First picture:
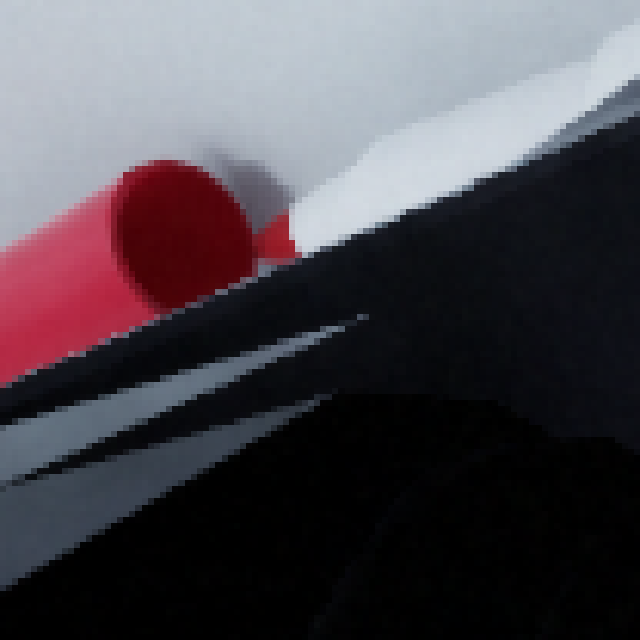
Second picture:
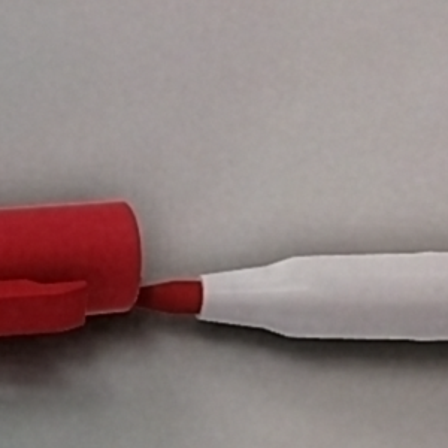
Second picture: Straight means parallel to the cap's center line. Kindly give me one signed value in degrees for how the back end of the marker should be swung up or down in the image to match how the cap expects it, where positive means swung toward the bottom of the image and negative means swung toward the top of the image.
-4°
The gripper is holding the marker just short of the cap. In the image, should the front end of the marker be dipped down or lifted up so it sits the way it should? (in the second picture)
down
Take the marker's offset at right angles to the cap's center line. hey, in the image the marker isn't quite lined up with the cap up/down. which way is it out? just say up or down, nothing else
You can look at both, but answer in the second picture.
down
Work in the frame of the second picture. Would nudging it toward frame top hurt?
No
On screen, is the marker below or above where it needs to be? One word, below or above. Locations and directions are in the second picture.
below
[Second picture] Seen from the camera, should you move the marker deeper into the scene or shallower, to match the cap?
Shallower
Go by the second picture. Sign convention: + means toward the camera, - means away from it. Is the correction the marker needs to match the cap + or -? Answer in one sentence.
The correction is +.
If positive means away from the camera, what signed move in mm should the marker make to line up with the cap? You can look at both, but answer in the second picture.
-2.2 mm
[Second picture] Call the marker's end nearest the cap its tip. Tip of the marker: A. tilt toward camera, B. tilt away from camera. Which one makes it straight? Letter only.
A
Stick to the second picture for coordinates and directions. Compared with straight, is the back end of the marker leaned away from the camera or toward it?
Toward the camera
